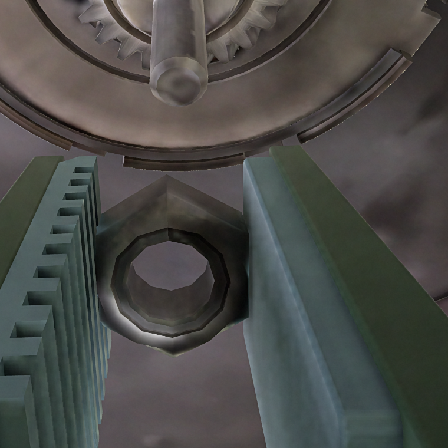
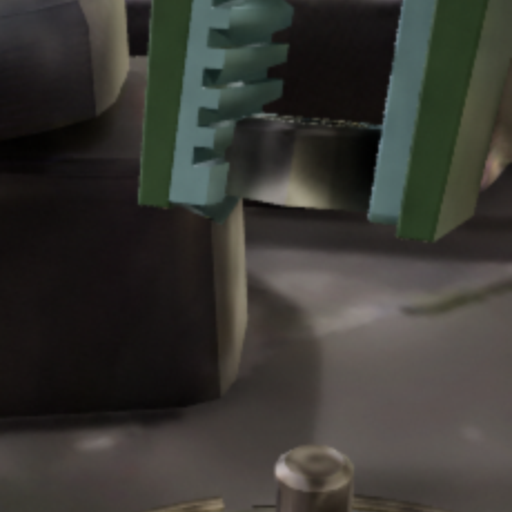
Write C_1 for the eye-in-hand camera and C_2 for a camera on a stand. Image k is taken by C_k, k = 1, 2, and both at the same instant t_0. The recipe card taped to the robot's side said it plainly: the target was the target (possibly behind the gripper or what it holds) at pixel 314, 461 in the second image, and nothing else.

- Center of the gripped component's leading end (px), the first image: (169,254)
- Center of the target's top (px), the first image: (178,86)
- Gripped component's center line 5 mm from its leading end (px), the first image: (169,271)
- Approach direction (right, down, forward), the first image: [0.05, -0.68, 0.73]
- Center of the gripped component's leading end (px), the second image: (308,200)
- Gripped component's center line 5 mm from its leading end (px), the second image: (315,153)
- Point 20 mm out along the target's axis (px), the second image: (316,322)
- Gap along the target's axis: 35 mm
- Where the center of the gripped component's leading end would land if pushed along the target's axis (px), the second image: (304,459)
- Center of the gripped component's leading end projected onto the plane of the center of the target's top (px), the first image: (171,86)

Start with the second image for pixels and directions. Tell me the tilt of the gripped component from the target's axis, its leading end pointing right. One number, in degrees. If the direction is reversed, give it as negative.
-8

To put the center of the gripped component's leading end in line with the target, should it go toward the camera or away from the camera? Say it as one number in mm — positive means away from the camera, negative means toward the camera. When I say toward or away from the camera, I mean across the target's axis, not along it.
0

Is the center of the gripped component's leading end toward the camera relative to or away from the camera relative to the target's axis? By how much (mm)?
0 mm

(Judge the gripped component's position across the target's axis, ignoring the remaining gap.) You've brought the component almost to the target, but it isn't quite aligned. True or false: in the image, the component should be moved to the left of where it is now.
False

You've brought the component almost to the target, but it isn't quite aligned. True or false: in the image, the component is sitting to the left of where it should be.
True

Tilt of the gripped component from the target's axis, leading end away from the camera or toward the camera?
Toward

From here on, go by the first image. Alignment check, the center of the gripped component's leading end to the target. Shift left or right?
Right

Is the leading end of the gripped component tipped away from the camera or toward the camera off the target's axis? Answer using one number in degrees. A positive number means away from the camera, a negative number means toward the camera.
24

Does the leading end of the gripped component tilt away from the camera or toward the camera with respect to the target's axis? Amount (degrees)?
24 degrees away
